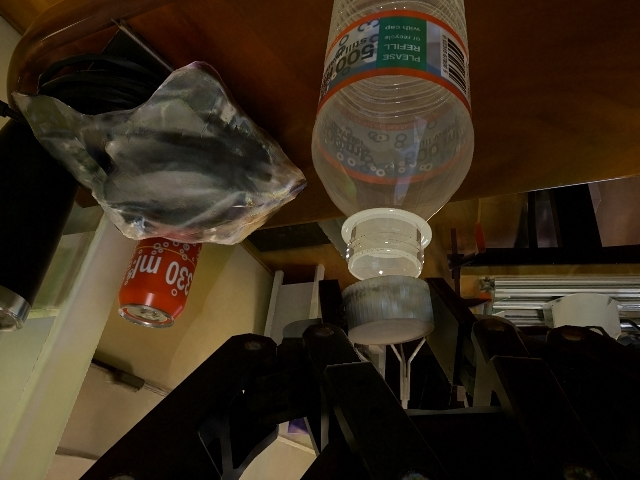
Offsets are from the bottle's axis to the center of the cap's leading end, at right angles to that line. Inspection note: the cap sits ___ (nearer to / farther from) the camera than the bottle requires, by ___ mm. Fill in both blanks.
Farther from, 5.4 mm

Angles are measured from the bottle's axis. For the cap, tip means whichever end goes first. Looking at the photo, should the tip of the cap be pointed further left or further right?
It should be pointed further right.

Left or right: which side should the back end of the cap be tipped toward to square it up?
Left

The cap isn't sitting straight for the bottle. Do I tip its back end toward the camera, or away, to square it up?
Toward
